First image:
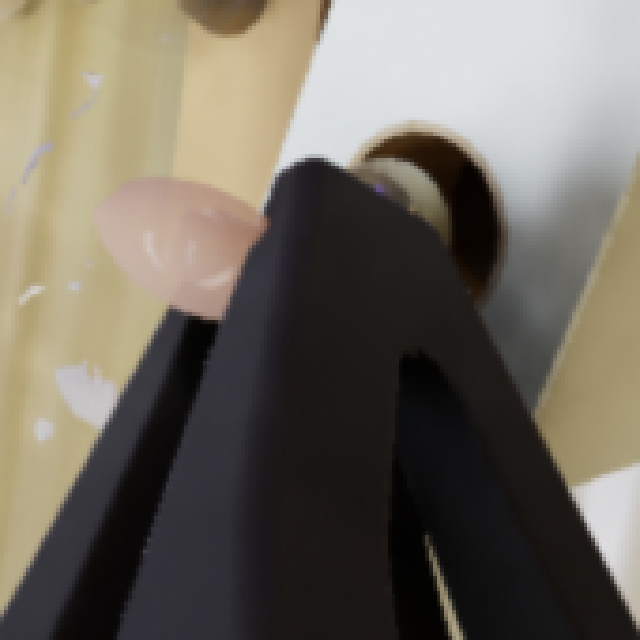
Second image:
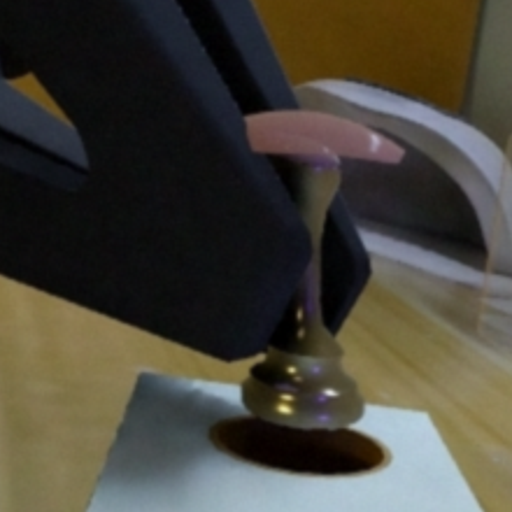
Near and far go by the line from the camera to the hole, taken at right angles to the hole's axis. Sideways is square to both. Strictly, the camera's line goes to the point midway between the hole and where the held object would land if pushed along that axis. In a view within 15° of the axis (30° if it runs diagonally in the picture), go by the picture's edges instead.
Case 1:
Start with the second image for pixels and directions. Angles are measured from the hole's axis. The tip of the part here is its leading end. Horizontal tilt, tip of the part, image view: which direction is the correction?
Left

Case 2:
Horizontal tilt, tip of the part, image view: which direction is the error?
Right

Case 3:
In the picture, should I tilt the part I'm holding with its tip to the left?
Yes

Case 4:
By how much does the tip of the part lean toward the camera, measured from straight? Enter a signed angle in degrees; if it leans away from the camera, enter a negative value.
-2.4°

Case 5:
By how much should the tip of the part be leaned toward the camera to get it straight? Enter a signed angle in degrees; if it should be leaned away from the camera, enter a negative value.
2.4°
